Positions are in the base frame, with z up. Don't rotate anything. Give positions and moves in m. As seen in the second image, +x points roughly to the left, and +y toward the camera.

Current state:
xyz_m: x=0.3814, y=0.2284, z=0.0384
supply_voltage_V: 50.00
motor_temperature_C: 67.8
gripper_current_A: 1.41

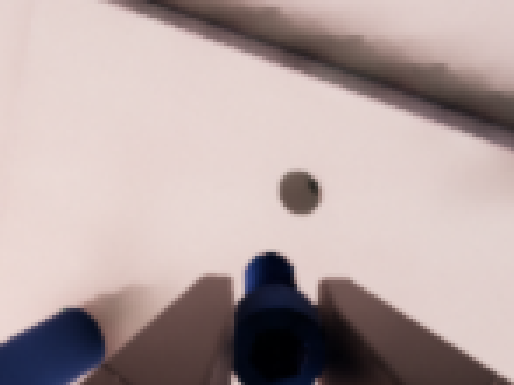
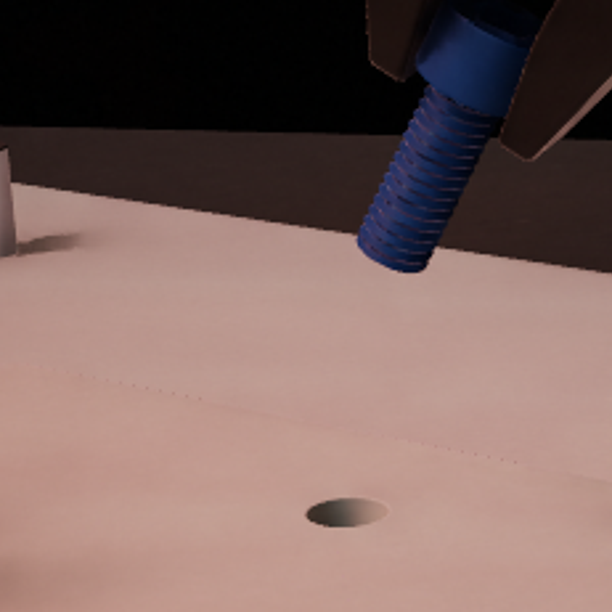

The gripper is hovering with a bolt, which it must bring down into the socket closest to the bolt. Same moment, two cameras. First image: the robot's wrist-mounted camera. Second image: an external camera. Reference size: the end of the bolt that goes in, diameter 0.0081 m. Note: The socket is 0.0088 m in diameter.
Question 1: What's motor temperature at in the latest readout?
67.8 C

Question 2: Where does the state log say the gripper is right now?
x=0.3814, y=0.2284, z=0.0384

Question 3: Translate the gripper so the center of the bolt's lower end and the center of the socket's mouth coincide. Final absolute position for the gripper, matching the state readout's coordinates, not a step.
x=0.3871, y=0.2197, z=0.0067

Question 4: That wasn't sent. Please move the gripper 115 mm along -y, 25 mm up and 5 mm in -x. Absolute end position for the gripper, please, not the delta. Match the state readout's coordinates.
x=0.3764, y=0.1134, z=0.0634
